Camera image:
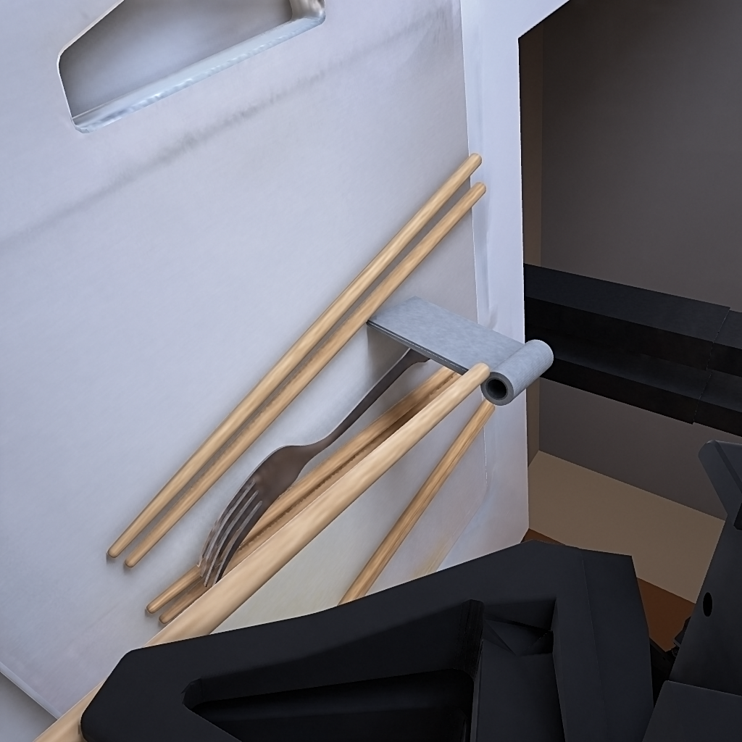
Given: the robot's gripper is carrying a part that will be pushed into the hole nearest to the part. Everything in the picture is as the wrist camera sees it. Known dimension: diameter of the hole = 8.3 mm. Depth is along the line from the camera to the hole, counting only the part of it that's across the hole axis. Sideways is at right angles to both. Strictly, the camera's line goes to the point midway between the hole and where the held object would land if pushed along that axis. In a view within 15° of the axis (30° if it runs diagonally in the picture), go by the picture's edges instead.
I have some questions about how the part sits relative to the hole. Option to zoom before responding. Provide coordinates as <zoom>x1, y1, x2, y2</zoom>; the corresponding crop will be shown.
<zoom>420, 330, 520, 430</zoom>
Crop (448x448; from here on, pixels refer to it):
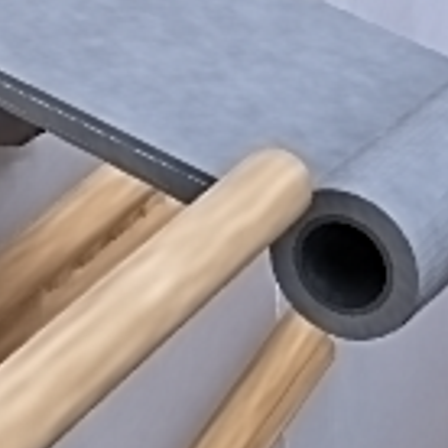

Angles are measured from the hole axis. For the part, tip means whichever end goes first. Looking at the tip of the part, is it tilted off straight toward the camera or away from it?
Away

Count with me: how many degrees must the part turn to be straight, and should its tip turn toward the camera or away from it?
9 degrees, toward the camera.
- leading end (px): [279, 181]
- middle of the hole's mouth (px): [342, 265]
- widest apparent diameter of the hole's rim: 95 px
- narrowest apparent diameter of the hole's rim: 76 px
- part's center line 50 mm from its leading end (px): [44, 388]
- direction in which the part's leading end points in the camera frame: [0.49, -0.31, 0.81]
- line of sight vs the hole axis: 36°
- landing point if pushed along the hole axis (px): [286, 176]
